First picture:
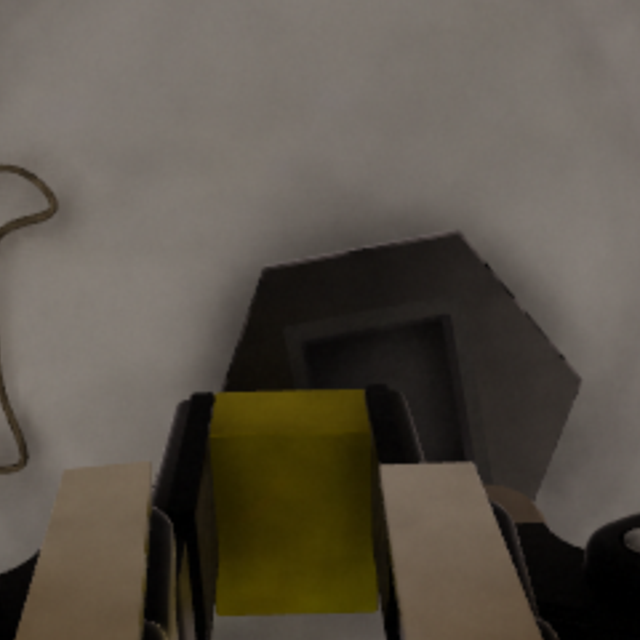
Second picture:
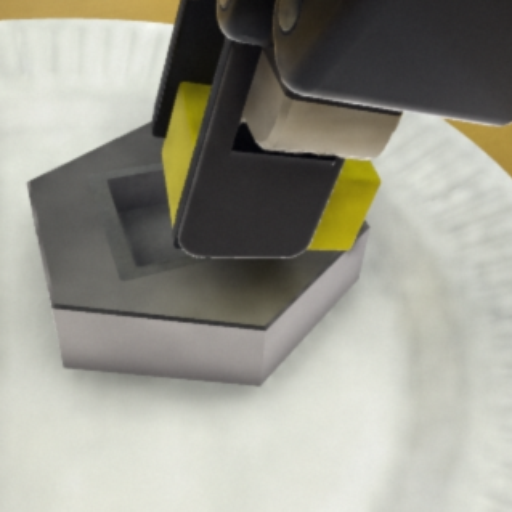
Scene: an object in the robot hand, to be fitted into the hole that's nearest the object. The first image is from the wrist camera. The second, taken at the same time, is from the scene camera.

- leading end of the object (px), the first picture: [293, 475]
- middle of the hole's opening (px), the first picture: [391, 416]
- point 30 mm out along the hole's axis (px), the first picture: [415, 456]
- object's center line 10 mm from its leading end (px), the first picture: [294, 504]
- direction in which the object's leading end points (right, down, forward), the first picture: [-0.01, -0.33, 0.94]
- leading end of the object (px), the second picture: [255, 202]
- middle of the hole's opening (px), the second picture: [204, 203]
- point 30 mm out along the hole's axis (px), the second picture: [205, 86]
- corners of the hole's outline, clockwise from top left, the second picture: [105, 179], [256, 154], [303, 227], [136, 267]
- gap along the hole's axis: 15.3 mm
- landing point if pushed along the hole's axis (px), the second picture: [251, 259]
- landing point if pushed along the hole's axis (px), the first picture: [293, 452]
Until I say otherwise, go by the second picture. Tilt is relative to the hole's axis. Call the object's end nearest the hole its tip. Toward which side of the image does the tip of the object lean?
Left
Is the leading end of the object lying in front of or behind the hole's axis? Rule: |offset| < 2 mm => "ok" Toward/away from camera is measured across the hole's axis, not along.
in front
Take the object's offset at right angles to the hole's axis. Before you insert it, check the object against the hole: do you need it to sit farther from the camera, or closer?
Farther
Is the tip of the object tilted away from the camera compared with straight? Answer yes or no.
no
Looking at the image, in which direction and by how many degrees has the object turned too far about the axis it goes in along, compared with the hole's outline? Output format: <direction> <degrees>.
clockwise 9
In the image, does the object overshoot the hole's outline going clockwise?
Yes.
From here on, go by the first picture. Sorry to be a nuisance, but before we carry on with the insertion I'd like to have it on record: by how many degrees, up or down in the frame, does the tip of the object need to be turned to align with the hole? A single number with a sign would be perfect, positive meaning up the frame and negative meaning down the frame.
-12°
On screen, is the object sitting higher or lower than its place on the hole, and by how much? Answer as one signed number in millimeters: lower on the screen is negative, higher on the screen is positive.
-7.2 mm
